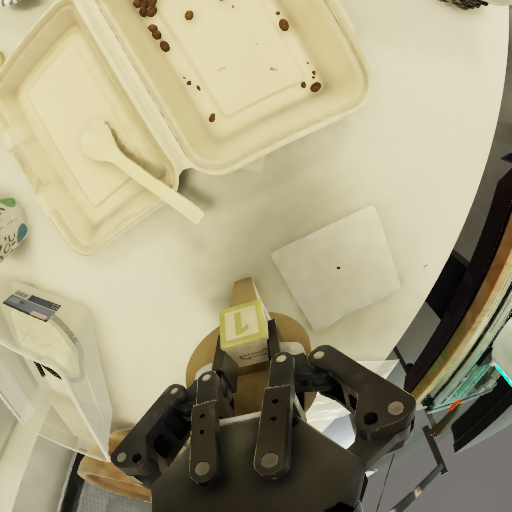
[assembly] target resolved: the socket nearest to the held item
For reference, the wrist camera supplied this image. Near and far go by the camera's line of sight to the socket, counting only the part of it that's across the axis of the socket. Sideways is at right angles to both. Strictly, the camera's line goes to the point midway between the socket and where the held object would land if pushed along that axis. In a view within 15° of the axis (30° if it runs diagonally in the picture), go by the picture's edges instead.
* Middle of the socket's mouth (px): (244, 357)
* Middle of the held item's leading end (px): (256, 344)
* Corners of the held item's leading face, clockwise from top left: (236, 332), (273, 322), (280, 357), (239, 368)
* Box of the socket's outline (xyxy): [223, 336, 266, 379]
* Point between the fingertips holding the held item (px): (251, 337)
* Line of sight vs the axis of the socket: 44°
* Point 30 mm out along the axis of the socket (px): (227, 330)
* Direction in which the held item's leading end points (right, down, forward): [0.31, 0.72, 0.62]
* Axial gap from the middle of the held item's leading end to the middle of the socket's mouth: 8.7 mm
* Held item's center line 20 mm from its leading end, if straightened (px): (246, 325)
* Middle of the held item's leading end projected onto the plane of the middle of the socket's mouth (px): (260, 352)
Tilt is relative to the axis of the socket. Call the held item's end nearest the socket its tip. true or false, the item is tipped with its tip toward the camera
false
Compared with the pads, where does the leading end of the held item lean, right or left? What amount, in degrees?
0°
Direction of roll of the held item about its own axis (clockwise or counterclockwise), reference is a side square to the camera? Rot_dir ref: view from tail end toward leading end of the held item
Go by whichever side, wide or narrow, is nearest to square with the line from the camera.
Clockwise
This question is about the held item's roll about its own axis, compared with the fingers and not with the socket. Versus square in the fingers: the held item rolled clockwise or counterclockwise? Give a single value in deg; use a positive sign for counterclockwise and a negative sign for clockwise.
-1
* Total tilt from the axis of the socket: 11°
